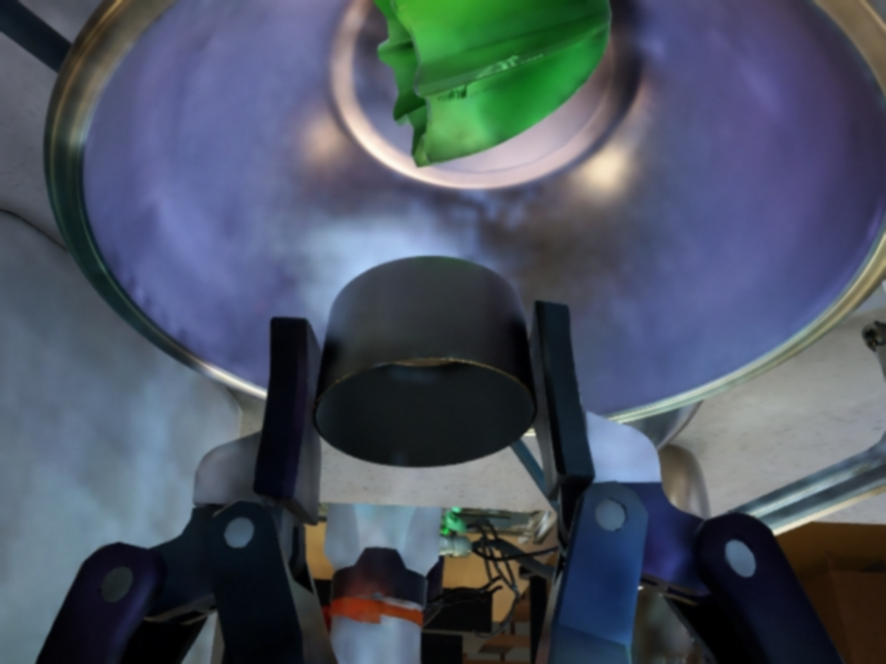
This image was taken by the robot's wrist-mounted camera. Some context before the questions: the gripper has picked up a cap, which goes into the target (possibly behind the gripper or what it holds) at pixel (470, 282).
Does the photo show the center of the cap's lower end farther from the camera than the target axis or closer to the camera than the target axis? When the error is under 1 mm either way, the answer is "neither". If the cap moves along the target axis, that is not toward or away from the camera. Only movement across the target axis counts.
closer
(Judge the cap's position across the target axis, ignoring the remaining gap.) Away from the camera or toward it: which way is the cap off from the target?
toward
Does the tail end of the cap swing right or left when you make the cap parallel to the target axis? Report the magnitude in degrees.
4 degrees left
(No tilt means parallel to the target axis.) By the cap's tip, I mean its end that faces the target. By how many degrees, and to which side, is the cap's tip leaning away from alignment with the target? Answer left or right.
4 degrees, left
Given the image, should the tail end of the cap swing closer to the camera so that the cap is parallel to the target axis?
no
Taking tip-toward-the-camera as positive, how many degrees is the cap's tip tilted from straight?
-5 degrees
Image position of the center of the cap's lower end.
(426, 315)
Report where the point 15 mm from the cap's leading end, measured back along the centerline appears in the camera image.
(428, 373)
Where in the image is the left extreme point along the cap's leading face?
(330, 317)
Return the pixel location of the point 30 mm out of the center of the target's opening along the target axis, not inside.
(468, 387)
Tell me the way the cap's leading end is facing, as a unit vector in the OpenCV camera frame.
[-0.04, -0.80, 0.60]
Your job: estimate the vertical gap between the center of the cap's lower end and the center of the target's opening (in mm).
21.8
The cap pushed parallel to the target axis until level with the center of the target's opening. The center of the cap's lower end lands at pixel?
(430, 237)
